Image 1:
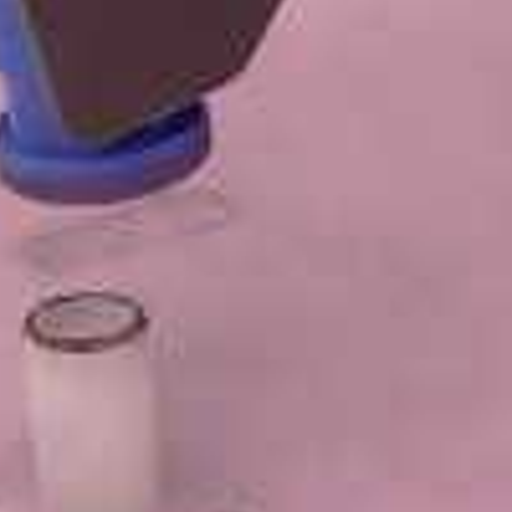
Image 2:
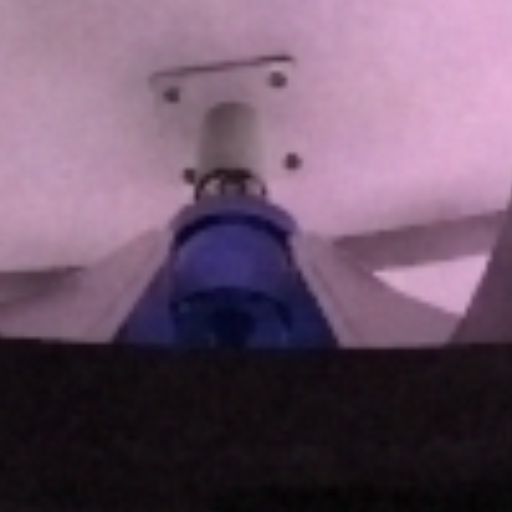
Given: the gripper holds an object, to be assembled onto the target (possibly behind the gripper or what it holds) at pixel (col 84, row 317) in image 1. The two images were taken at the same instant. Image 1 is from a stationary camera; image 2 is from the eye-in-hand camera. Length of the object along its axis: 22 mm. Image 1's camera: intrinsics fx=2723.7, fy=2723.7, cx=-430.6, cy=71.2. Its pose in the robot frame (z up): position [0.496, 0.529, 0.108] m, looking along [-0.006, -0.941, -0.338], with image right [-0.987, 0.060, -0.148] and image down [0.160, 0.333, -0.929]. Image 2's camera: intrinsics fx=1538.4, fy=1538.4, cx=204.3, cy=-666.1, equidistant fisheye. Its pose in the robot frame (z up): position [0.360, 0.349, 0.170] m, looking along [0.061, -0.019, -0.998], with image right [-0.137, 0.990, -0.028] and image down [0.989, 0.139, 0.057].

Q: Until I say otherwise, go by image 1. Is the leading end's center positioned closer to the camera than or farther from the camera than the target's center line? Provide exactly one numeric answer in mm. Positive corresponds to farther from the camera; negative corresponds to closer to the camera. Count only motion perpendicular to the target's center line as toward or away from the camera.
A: 0.5
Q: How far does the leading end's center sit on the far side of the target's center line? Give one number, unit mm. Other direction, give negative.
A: 0.5
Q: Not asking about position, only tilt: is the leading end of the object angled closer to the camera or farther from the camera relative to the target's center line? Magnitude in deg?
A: 1 degree farther
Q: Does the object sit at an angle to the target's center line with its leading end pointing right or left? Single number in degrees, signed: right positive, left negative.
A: 4
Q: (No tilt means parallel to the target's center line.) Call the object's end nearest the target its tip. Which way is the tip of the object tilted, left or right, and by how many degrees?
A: Right, 4 degrees
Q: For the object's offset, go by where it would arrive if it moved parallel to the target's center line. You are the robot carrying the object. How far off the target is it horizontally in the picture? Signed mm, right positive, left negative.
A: +2.2 mm
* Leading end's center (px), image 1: (104, 162)
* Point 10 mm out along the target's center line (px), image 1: (71, 183)
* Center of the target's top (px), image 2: (231, 199)
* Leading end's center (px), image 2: (232, 241)
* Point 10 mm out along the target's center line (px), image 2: (230, 251)
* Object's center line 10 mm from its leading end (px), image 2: (230, 303)
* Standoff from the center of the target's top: 11.1 mm
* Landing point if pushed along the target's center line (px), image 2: (234, 183)
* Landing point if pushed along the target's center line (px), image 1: (117, 311)
